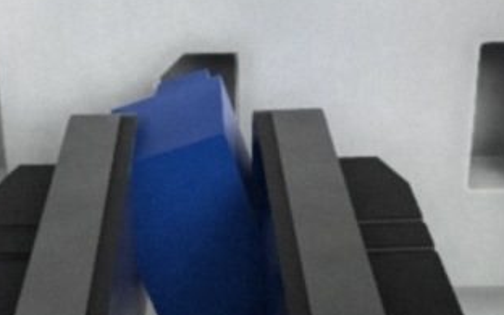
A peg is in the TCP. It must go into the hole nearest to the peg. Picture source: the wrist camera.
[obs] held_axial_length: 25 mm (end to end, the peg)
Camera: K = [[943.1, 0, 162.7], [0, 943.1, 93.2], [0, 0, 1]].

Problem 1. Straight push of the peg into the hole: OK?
Yes. It's lined up and straight, so slide it straight in.
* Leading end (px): (197, 140)
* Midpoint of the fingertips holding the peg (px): (199, 228)
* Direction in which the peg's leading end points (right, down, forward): [0.03, -0.36, 0.93]
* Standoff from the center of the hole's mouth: 4.8 mm
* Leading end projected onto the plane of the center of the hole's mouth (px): (197, 124)
